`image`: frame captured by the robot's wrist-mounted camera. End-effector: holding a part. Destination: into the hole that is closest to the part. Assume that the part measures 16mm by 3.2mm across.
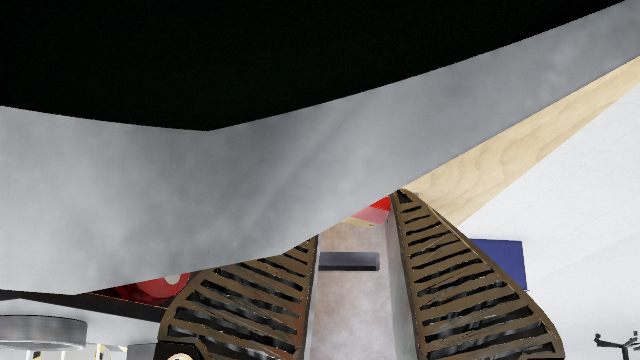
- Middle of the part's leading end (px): (349,219)
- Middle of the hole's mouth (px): (345,261)
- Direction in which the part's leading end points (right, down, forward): [-0.01, 0.24, 0.97]
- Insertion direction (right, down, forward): [0.02, 0.33, 0.94]

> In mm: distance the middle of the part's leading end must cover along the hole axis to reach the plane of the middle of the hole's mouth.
Hard to tell from nearly end-on: roughly 0 to 13 mm. A look from the side would settle it.
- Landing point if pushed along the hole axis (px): (349,229)

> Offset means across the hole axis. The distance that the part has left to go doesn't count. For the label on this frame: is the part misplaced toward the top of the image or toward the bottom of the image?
Top

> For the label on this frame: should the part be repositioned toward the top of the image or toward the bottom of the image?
Bottom

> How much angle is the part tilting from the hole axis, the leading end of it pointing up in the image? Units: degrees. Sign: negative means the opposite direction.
5

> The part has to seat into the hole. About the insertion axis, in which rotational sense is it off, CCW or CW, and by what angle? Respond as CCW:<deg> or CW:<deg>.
CW:14

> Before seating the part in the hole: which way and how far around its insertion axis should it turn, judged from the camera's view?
counterclockwise 14°
